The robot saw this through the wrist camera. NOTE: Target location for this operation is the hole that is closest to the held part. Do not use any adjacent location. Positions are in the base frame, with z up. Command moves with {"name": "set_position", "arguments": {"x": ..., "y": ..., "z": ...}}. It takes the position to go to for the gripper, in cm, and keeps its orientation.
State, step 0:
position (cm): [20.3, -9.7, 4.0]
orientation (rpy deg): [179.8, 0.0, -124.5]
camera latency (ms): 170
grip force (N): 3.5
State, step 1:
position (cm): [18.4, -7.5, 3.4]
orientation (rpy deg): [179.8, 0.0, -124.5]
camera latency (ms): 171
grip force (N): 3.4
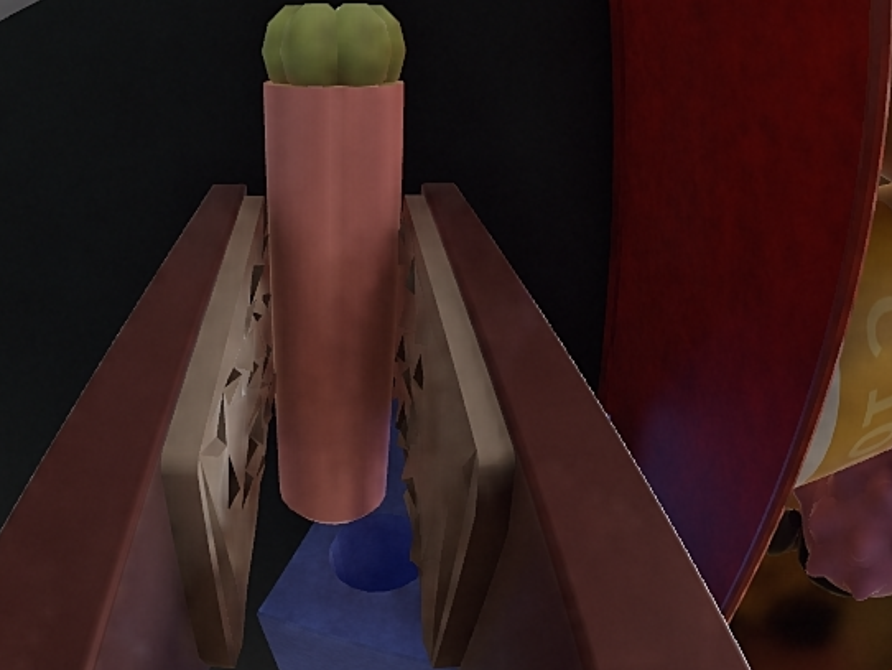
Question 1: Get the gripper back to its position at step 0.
{"name": "set_position", "arguments": {"x": 20.3, "y": -9.7, "z": 4.0}}
